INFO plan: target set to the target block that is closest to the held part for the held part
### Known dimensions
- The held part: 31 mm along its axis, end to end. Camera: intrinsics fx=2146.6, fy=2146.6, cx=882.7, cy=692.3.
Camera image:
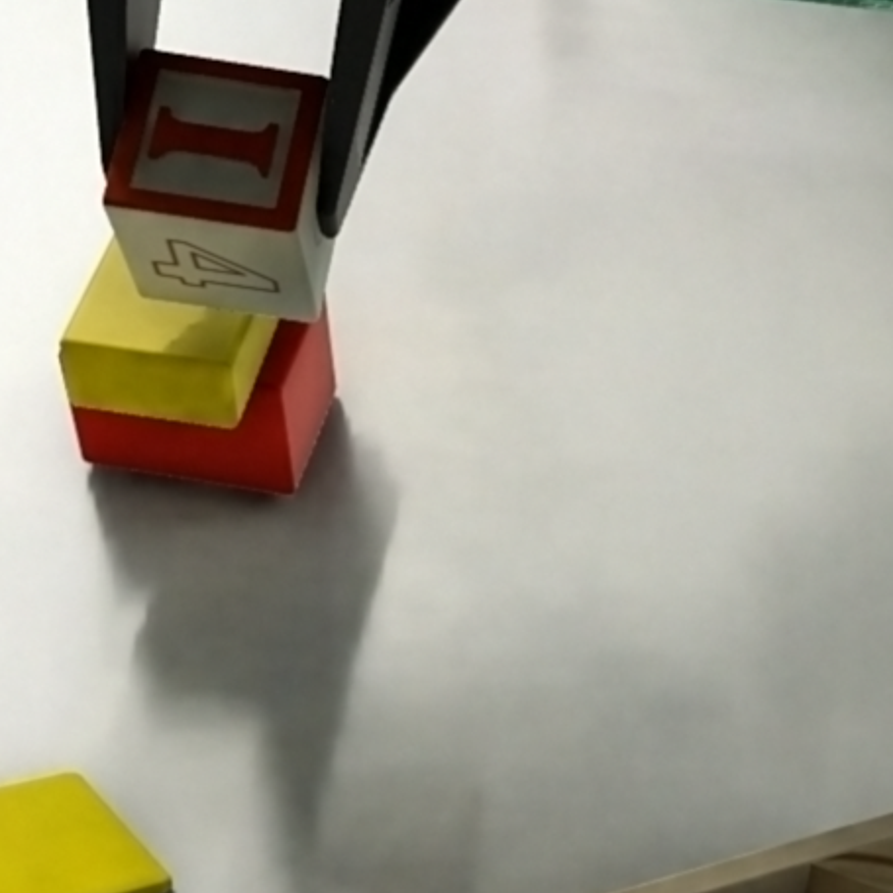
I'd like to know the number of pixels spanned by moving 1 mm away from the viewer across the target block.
3.4
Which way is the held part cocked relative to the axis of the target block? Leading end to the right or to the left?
Right
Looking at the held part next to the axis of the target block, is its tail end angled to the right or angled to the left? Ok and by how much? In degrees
6° left
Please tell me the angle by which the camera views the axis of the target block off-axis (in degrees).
54
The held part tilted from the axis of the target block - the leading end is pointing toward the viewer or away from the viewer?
Away
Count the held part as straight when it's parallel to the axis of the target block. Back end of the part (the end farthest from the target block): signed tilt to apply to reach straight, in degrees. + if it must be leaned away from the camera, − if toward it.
22°
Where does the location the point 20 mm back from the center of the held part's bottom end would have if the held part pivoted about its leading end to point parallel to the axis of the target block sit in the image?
(237, 136)
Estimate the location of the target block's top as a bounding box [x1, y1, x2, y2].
[56, 139, 314, 363]
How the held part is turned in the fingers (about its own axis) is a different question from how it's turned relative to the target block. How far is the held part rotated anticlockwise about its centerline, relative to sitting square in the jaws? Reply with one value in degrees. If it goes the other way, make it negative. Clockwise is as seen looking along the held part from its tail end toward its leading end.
-1
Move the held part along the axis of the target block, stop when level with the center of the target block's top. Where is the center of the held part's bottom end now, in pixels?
(250, 288)
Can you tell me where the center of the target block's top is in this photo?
(192, 245)
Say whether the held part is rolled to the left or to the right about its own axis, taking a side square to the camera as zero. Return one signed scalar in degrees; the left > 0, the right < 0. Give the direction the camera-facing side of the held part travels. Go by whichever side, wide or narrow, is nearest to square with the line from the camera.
24
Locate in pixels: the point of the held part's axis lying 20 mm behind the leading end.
(227, 171)
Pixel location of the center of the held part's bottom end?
(246, 237)
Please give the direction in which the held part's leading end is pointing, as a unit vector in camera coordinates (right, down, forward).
[-0.13, 0.33, 0.94]
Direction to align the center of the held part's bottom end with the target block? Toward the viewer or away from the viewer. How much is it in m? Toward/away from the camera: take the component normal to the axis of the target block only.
0.0128 m away
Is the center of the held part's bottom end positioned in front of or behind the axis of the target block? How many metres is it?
0.0128 m in front
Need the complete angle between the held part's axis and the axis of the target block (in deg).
23
